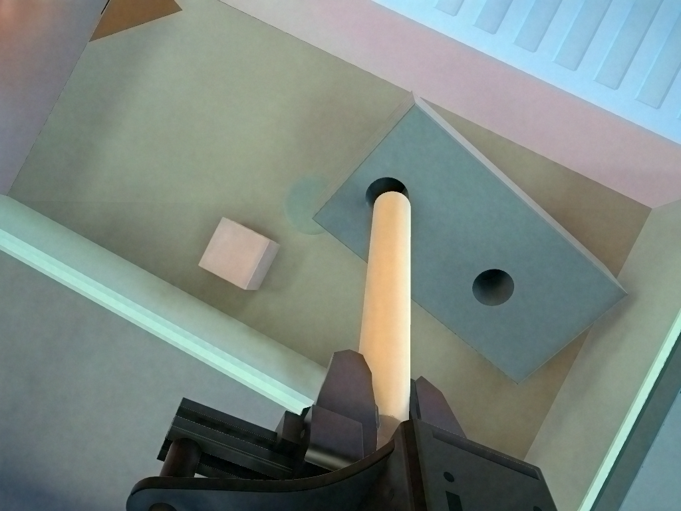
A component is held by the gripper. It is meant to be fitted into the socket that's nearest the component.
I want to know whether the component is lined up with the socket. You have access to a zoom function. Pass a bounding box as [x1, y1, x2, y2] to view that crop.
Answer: [310, 140, 480, 310]
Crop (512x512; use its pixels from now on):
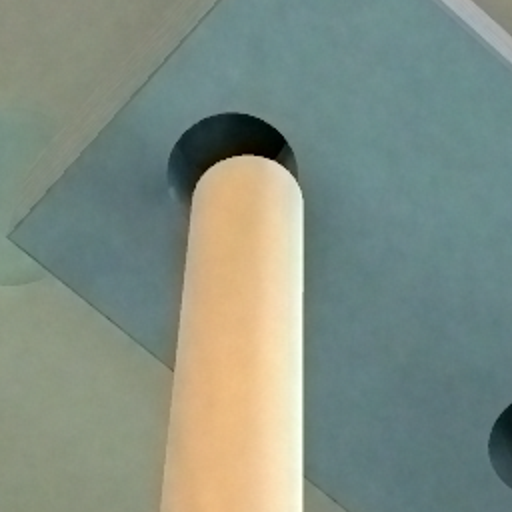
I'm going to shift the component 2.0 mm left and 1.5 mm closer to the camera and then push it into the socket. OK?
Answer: No. Tilt the component's back end 2° right and 10° closer to the camera, pivoting on its leading end. Then make that move, and guide it straight in.
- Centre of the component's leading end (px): (247, 202)
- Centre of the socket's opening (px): (232, 175)
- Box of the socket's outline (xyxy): [166, 112, 298, 237]
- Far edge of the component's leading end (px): (249, 249)
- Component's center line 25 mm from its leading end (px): (243, 301)
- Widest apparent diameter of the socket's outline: 131 px
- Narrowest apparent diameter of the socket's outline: 124 px
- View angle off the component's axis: 30°
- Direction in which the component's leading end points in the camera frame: [0.09, -0.56, 0.82]
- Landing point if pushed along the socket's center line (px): (246, 185)
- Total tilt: 10°
